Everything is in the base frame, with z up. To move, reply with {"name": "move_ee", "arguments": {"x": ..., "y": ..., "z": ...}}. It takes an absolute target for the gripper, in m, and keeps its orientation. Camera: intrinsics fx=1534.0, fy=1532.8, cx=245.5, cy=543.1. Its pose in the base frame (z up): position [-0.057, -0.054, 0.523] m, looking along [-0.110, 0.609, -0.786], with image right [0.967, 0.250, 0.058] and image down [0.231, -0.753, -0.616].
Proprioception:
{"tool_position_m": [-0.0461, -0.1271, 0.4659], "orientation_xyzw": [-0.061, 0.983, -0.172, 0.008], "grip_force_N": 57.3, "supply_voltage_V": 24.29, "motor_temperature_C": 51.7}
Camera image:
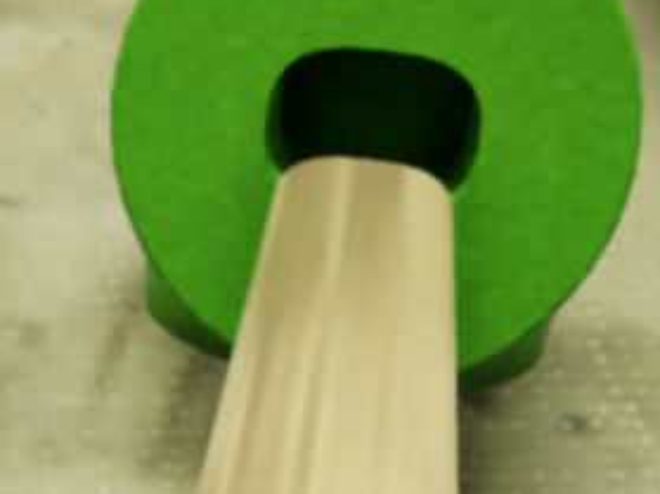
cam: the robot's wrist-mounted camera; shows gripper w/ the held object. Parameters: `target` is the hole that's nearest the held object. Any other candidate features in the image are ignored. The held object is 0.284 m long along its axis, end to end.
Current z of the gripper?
0.4659 m

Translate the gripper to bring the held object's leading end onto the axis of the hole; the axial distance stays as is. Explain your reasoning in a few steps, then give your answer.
Now at [-0.0461, -0.1271, 0.4659]
Move by [-0.0007, 0.0043, 0.0086]
x: -0.0461 - 0.0007 = -0.0468
y: -0.1271 + 0.0043 = -0.1228
z: 0.4659 + 0.0086 = 0.4745
Answer: {"name": "move_ee", "arguments": {"x": -0.0468, "y": -0.1228, "z": 0.4745}}
